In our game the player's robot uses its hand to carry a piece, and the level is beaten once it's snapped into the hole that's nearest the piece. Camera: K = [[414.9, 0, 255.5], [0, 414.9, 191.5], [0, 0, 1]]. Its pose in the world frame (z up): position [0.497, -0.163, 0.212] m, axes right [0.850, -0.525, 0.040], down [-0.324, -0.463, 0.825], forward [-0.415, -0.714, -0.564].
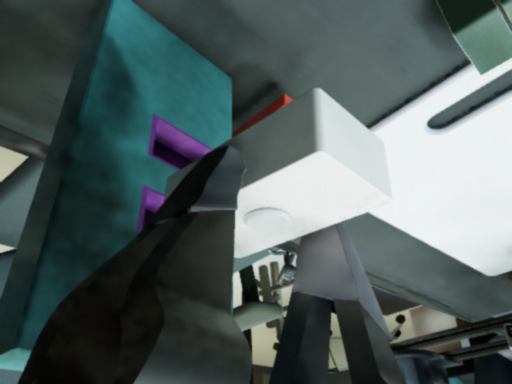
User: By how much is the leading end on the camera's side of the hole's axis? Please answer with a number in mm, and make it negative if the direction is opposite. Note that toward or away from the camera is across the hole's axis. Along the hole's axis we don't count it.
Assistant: 8
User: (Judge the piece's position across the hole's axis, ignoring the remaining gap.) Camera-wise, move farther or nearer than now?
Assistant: Farther
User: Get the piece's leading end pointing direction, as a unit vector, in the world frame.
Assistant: [-0.97, -0.23, -0.10]
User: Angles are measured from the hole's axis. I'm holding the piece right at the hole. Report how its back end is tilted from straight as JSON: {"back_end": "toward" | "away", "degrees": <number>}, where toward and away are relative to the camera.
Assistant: {"back_end": "toward", "degrees": 5}
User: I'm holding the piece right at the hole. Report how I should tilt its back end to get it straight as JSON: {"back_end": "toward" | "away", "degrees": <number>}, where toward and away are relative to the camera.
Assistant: {"back_end": "away", "degrees": 5}
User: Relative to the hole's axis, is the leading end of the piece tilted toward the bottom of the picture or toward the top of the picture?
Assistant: up
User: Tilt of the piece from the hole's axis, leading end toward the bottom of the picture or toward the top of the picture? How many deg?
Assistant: up, 3 deg
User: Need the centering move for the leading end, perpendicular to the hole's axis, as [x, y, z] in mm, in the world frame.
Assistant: [1.1, -5.3, -6.5]
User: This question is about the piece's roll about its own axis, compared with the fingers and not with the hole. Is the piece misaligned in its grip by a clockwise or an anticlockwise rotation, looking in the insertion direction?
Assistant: Anticlockwise
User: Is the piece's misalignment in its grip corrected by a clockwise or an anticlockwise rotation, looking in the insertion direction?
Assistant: Clockwise
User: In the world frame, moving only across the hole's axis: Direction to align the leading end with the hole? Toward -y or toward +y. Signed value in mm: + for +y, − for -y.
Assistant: -5
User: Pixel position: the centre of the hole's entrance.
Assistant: (182, 228)
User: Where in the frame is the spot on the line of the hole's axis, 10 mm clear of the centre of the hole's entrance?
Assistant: (197, 219)
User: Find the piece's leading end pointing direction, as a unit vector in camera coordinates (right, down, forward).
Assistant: [-0.71, 0.33, 0.62]
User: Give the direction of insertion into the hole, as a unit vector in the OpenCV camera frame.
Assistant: [-0.73, 0.41, 0.55]
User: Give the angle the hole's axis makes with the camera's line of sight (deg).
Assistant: 46 deg
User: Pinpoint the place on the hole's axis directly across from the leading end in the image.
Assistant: (212, 210)
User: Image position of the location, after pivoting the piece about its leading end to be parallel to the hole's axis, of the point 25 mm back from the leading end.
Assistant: (247, 194)
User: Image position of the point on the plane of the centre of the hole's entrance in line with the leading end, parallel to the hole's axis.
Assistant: (171, 237)
